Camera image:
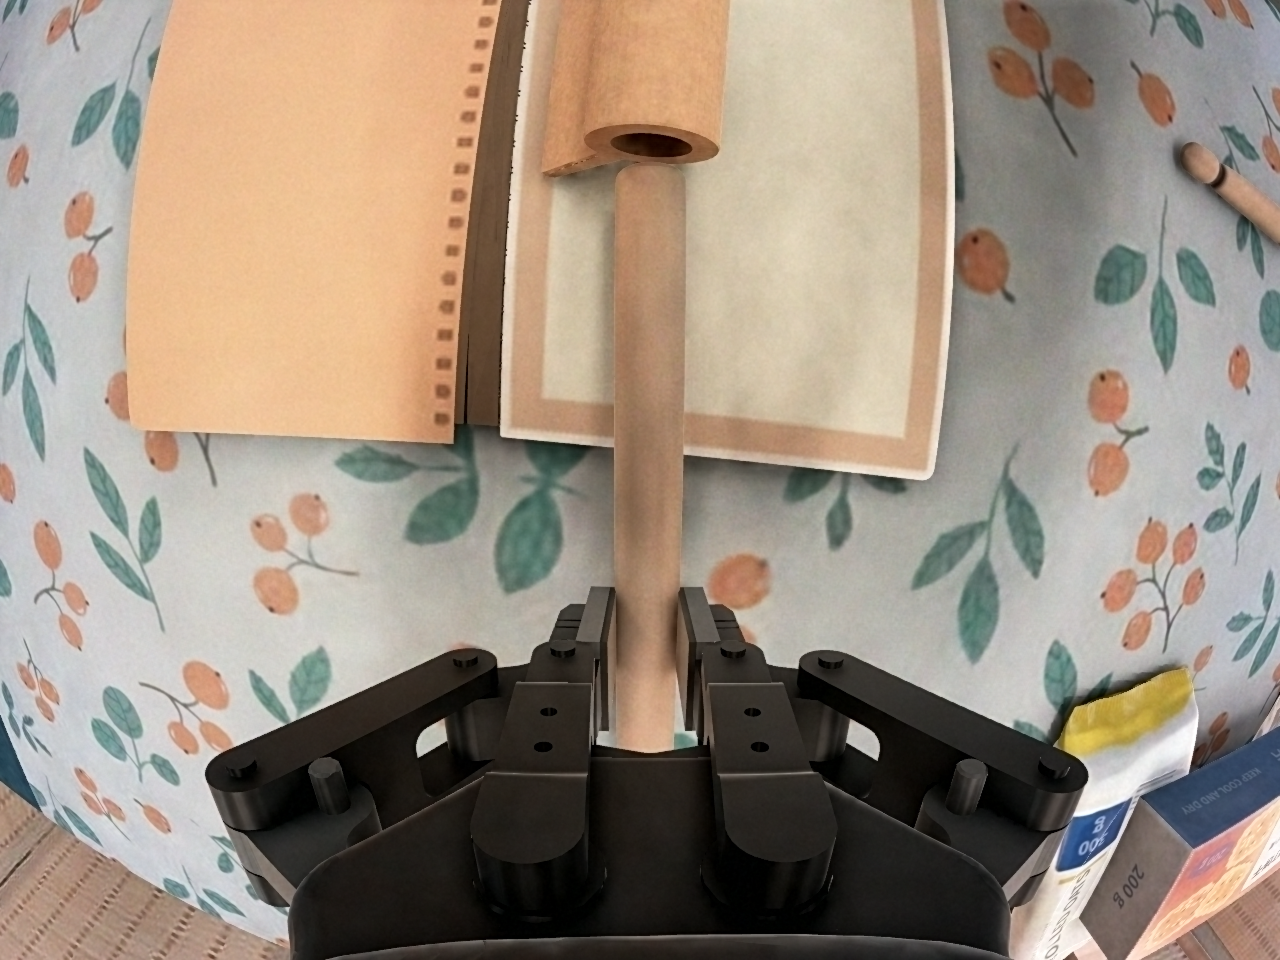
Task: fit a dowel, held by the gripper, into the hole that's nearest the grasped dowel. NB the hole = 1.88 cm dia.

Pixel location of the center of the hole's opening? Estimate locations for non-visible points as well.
(651, 145)

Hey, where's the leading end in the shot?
(651, 164)

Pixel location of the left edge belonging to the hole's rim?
(610, 142)

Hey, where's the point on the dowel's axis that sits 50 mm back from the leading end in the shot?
(649, 372)

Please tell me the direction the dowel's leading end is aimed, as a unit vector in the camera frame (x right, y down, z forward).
[0.01, -0.97, -0.23]

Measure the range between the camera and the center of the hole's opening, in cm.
14.4 cm

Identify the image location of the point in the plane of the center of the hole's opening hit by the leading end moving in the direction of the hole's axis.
(652, 151)

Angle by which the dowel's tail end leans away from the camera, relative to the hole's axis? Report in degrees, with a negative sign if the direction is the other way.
-1

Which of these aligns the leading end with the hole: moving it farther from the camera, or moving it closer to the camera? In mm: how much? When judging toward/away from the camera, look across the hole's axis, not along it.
closer, 4.3 mm

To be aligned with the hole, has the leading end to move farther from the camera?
no

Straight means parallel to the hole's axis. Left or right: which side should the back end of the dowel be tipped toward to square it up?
Left

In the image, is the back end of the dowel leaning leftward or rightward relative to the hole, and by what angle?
Rightward, 4°
